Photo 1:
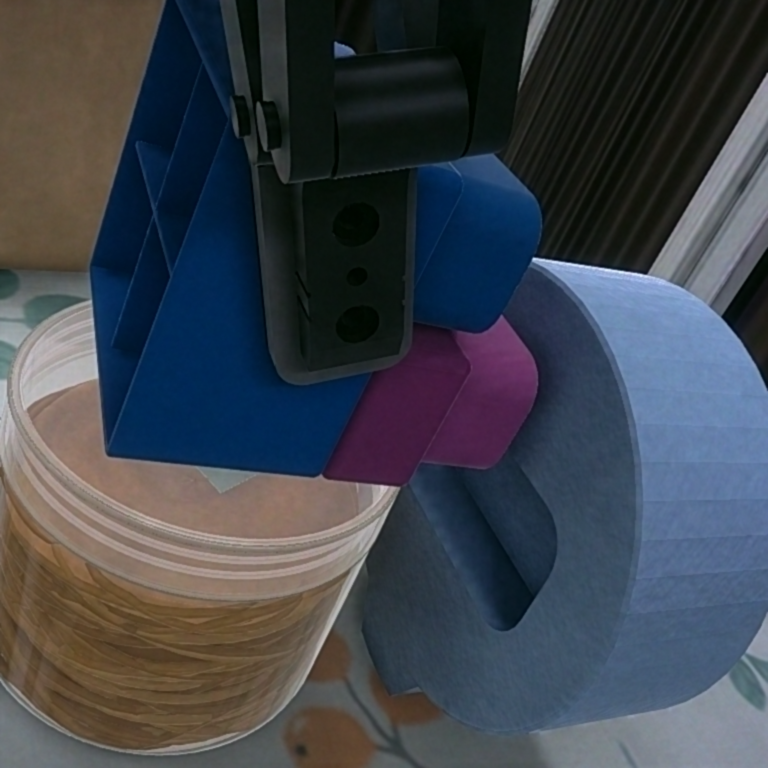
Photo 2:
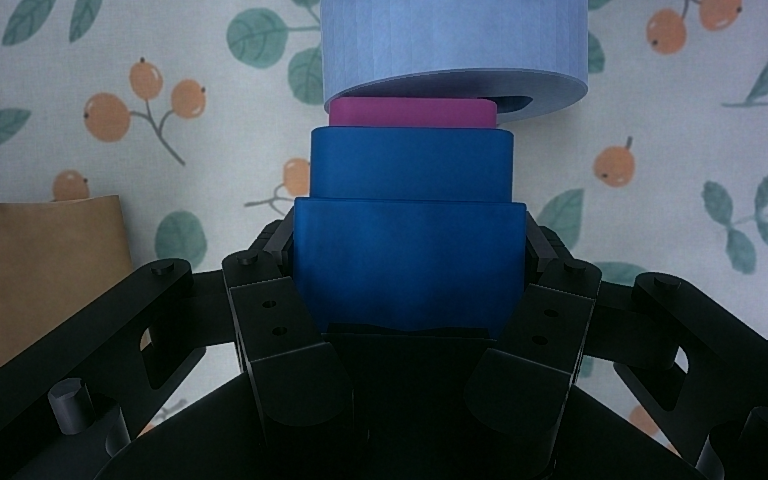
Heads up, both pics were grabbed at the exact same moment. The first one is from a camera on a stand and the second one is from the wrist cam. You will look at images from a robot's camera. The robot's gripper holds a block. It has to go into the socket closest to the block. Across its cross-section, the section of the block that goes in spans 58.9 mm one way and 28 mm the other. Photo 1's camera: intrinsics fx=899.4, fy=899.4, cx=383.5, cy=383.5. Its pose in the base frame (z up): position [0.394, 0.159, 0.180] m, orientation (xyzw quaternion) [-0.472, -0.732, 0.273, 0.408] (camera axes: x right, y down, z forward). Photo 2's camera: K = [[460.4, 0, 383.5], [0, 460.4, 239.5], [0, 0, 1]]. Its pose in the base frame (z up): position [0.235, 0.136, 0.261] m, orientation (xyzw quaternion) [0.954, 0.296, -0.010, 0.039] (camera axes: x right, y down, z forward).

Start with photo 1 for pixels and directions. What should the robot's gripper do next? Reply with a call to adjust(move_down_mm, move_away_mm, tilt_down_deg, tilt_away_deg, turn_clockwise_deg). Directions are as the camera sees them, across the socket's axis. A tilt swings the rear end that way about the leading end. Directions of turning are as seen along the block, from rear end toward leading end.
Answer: adjust(30.8, 3.3, 6, 0, 1)
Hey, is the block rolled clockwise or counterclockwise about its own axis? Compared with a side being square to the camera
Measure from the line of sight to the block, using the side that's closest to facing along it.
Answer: clockwise
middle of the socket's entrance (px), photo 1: (466, 487)
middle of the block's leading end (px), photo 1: (461, 348)
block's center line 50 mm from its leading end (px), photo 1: (248, 305)
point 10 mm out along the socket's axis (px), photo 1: (428, 487)
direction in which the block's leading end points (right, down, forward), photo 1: [0.86, 0.15, 0.49]
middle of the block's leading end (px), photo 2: (412, 108)
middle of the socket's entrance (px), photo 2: (450, 107)
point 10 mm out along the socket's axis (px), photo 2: (451, 132)
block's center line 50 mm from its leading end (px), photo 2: (407, 245)
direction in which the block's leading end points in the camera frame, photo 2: [0.03, -1.00, 0.00]
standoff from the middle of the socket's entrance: 5.0 mm
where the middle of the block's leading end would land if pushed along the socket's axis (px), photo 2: (411, 94)
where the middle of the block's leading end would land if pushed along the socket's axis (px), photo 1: (479, 350)
